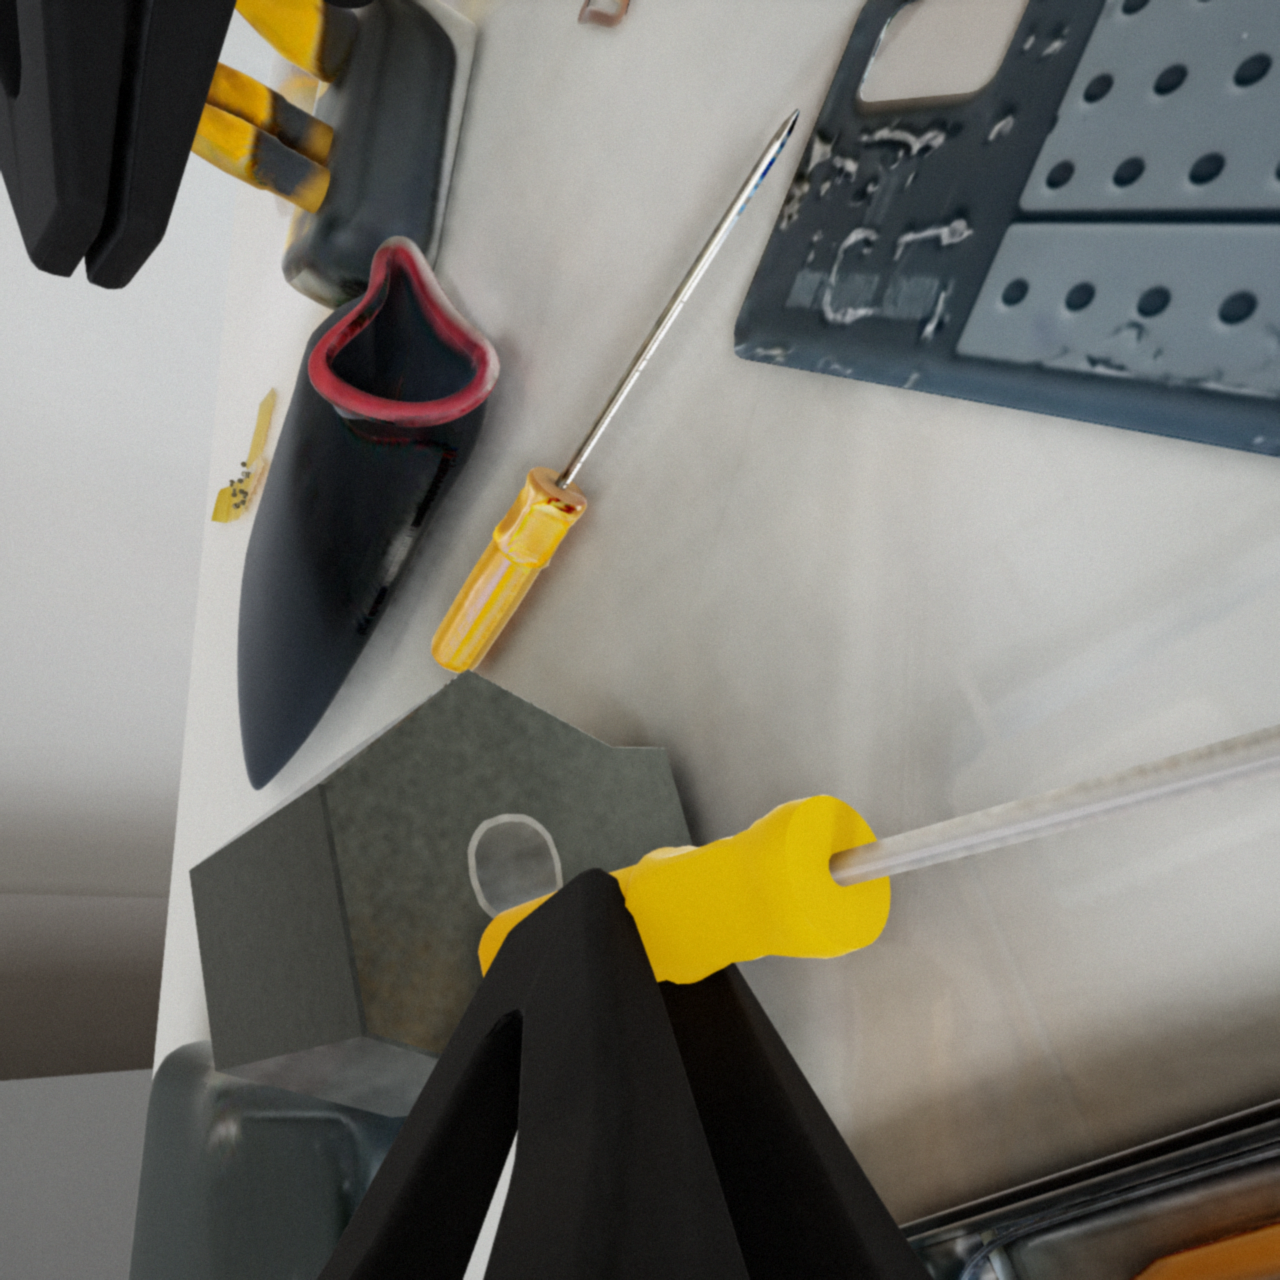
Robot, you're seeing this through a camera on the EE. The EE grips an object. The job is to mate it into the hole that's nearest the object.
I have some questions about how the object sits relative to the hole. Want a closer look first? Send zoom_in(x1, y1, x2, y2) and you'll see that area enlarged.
zoom_in(150, 600, 830, 1280)
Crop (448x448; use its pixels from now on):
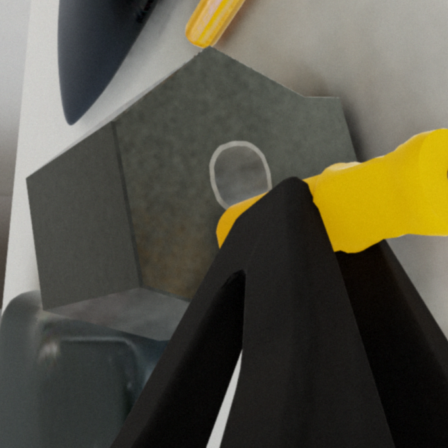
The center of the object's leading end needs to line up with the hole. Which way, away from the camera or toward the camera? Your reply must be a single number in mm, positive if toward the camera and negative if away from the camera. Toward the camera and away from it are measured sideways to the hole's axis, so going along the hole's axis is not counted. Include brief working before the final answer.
Leading end at (239, 236), hole at (241, 176)
Gap along the axis ≈ 13.4 mm
Pushed straight in, it lands at (200, 247)
Its miss has a component of 59.3 px toward the camera
Scale that way ≈ 4.18 px/mm
Offset = 59.3 / 4.18 = 14.2 mm
So: -14.2
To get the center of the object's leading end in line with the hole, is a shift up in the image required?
Yes
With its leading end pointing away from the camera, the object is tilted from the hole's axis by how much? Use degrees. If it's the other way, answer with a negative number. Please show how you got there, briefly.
If it were straight, the object would be seen about 35° from end-on
It's seen about 31° from end-on
Its rear end leans 35 - 31 = 4° toward the camera, so its leading end points away from the camera
So: +4
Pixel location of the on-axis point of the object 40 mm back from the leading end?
(391, 194)
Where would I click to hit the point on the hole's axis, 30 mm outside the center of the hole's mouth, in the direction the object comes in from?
(334, 139)
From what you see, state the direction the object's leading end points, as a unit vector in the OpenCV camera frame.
[-0.60, 0.38, 0.70]
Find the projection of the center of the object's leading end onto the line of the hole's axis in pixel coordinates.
(279, 161)
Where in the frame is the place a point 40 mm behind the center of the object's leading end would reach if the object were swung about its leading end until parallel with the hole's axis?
(403, 188)
